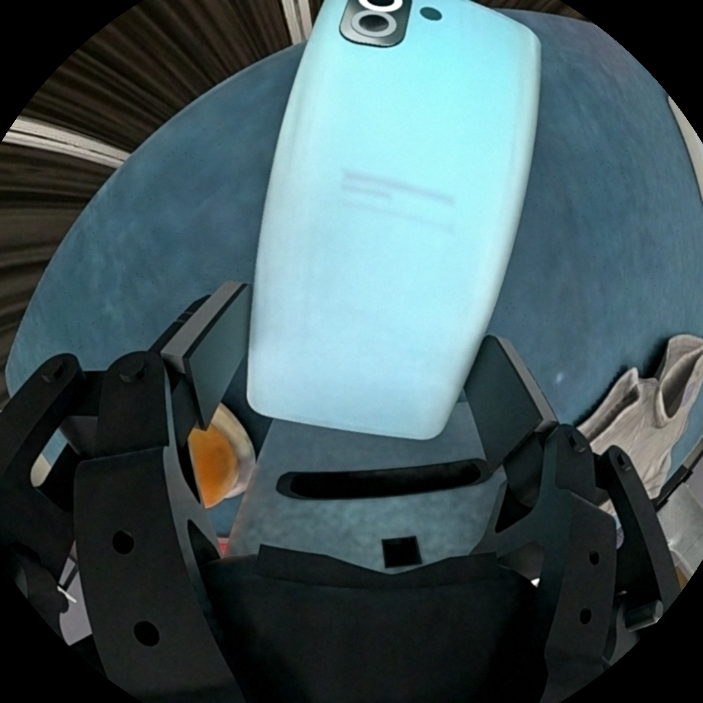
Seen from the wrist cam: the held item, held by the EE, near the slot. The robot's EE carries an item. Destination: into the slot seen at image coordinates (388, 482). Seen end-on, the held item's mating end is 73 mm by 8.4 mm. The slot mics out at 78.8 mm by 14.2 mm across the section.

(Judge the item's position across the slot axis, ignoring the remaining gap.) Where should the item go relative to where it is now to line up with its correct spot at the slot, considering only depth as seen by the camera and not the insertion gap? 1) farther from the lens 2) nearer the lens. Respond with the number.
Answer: 2

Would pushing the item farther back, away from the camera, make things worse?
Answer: Yes

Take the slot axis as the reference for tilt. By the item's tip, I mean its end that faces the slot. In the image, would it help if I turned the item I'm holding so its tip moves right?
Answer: Yes

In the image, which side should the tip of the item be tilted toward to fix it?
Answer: Right

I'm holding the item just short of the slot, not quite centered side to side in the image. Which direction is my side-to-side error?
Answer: Leftward.

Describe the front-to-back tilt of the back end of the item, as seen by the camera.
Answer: Leaning toward the camera

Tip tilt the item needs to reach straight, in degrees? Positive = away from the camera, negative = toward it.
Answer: -5°
